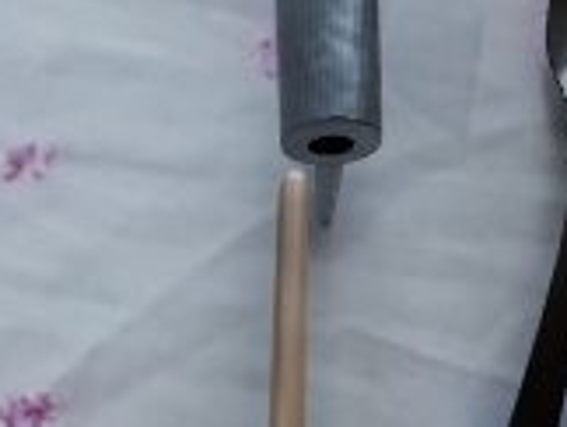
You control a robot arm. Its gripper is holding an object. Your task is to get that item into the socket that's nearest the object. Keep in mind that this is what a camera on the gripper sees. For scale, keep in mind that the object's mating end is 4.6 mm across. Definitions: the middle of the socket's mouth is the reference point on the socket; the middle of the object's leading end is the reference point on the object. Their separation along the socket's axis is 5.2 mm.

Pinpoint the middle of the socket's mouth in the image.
(331, 145)
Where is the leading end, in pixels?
(293, 173)
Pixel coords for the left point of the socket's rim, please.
(307, 147)
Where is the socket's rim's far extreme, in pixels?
(331, 155)
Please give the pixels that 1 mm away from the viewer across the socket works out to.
3.2
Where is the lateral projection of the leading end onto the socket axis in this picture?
(332, 185)
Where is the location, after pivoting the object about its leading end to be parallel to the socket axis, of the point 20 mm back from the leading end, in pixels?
(300, 333)
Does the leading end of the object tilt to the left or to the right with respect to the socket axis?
Right
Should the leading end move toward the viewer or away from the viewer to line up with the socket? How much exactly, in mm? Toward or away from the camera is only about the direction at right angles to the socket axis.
Away, 5.2 mm
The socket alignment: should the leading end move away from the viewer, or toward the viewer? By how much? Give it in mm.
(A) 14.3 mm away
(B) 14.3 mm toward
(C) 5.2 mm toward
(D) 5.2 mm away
D
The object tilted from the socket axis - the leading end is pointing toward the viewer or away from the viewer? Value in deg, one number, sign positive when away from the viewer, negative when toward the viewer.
-4
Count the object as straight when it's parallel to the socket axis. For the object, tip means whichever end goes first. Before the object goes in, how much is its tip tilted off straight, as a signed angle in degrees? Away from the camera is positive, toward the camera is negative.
-4°
